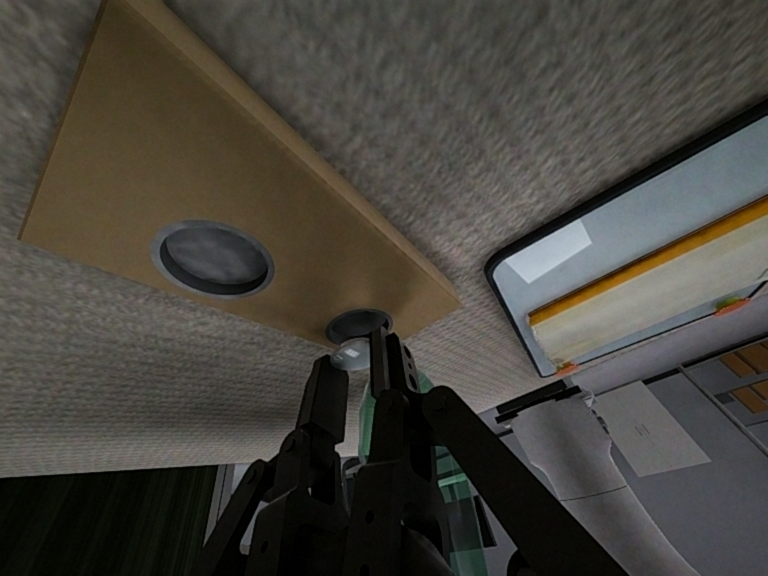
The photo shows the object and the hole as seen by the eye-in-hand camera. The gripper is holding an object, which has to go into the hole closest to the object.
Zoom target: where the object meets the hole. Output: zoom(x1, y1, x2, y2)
zoom(290, 260, 440, 410)
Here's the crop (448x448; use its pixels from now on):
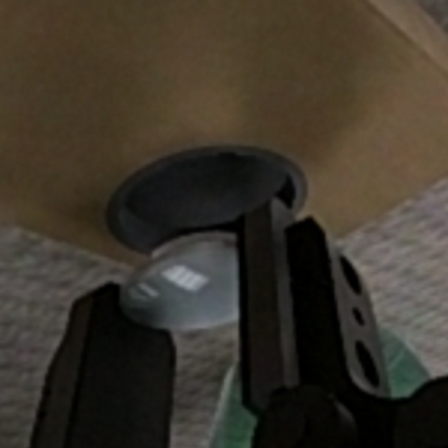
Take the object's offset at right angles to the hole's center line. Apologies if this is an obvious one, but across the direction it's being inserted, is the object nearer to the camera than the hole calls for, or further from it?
nearer
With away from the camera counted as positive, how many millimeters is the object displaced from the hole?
-2.2 mm
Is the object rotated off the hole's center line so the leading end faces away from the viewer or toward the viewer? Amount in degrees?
1.7 degrees toward
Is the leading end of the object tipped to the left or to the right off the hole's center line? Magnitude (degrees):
1.1 degrees left
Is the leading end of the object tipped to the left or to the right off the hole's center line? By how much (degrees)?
1.1 degrees left
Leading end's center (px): [199, 259]
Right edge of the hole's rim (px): [295, 192]
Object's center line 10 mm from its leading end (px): [208, 311]
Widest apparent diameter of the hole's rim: 179 px
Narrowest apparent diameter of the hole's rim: 96 px
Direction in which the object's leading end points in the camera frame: [-0.22, -0.75, 0.63]
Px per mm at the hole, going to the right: 5.2
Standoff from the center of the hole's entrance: 11.8 mm
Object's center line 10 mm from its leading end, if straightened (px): [207, 310]
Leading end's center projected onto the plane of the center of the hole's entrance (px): [191, 204]
